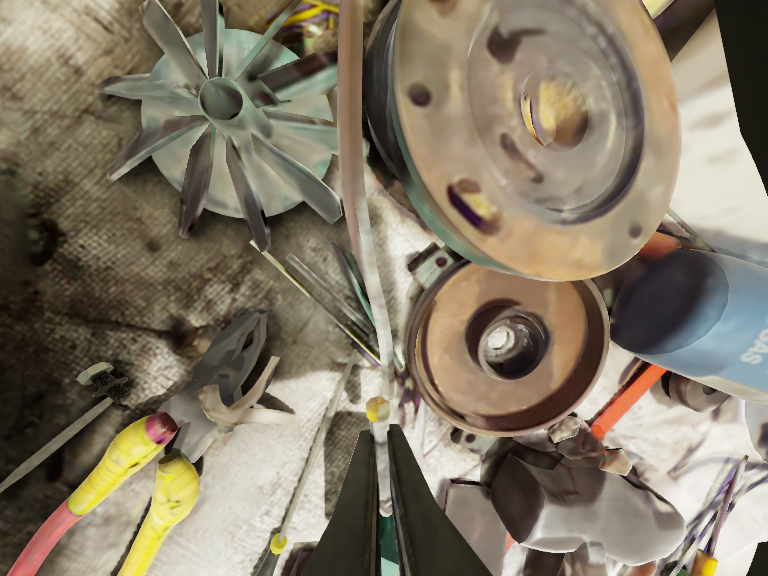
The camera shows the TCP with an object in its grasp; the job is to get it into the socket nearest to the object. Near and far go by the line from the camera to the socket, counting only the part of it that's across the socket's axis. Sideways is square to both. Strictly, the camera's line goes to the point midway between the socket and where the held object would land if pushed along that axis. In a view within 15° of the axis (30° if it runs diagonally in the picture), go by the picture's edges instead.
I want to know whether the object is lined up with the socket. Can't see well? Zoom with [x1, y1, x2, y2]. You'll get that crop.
[310, 436, 450, 576]
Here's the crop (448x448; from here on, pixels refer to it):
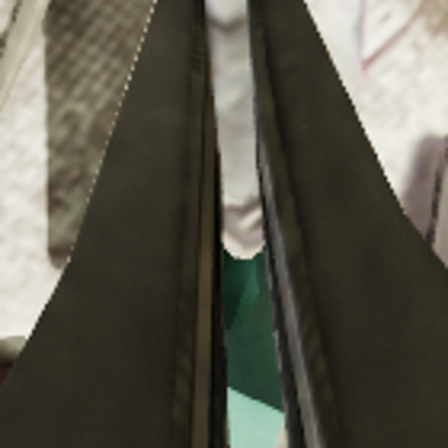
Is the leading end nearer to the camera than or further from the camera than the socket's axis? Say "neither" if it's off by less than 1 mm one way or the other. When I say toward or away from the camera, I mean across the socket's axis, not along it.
further
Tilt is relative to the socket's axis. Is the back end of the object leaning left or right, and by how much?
Left, 14°
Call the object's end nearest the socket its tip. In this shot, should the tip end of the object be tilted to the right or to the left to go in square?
It should be tilted to the left.
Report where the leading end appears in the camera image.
[244, 240]
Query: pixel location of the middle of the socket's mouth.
[217, 275]
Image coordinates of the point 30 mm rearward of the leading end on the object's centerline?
[230, 72]
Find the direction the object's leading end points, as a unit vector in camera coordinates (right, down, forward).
[0.06, 0.94, 0.34]
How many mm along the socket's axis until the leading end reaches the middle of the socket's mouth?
3.7 mm
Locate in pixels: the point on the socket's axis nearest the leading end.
[221, 261]
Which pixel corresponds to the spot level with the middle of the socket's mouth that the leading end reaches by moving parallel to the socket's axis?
[239, 255]
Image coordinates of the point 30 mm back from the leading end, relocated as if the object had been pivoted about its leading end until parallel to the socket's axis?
[292, 104]
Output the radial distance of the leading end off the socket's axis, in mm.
3.7 mm
